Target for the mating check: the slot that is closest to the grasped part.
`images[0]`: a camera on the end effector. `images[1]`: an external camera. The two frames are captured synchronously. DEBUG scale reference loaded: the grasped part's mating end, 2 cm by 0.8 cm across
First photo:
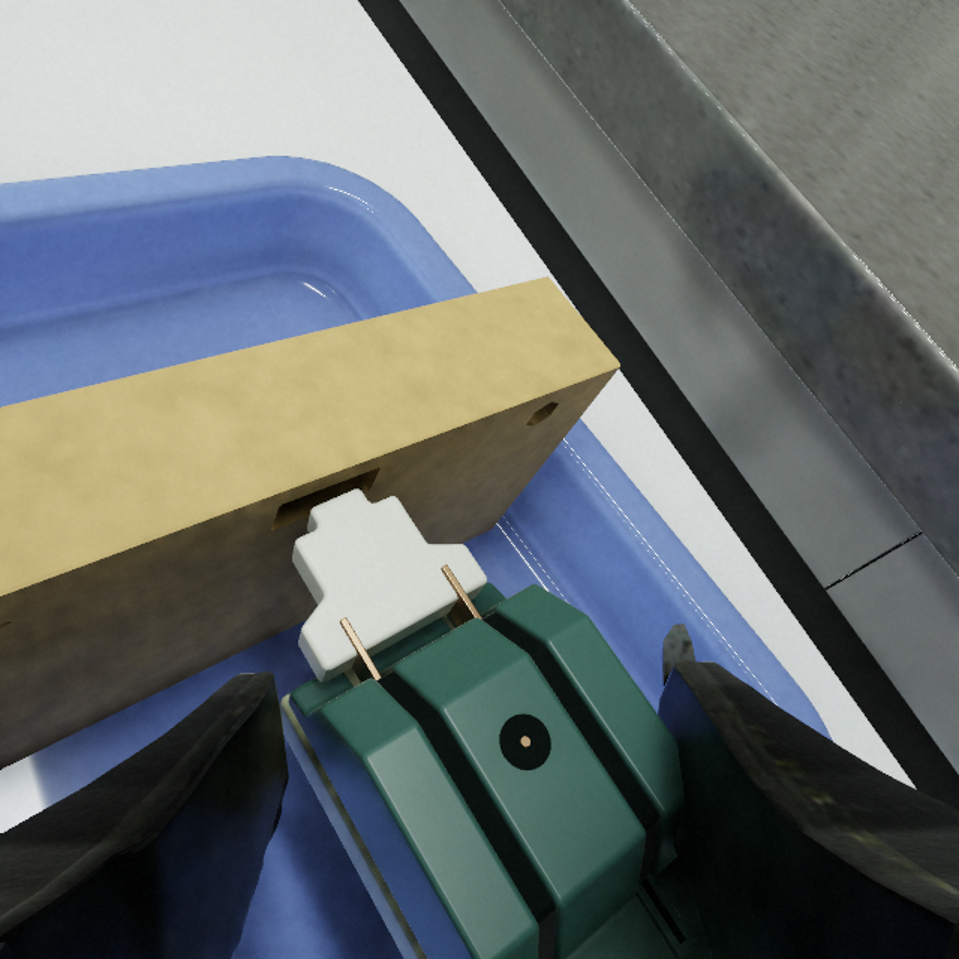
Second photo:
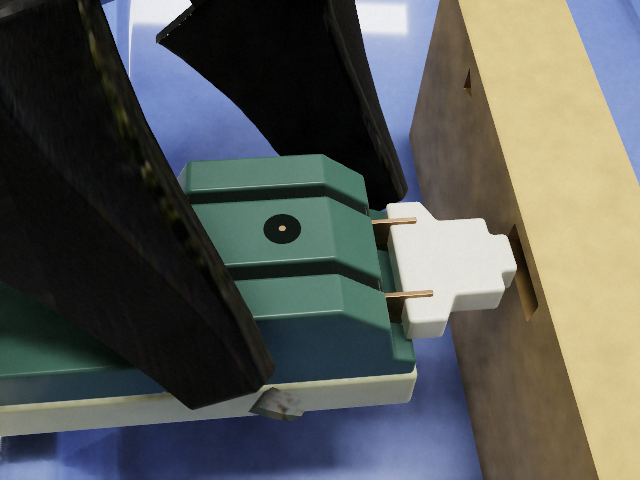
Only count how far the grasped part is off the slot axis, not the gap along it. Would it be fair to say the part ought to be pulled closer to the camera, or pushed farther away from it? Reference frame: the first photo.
pushed

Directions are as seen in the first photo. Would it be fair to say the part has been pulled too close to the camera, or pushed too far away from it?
pulled

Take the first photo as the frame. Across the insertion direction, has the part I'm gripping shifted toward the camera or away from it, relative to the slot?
It has shifted toward the camera.

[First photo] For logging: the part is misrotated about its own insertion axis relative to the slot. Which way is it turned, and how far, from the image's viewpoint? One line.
counterclockwise 7 degrees

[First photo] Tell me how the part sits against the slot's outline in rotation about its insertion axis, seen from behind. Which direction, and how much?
Counterclockwise, 7 degrees
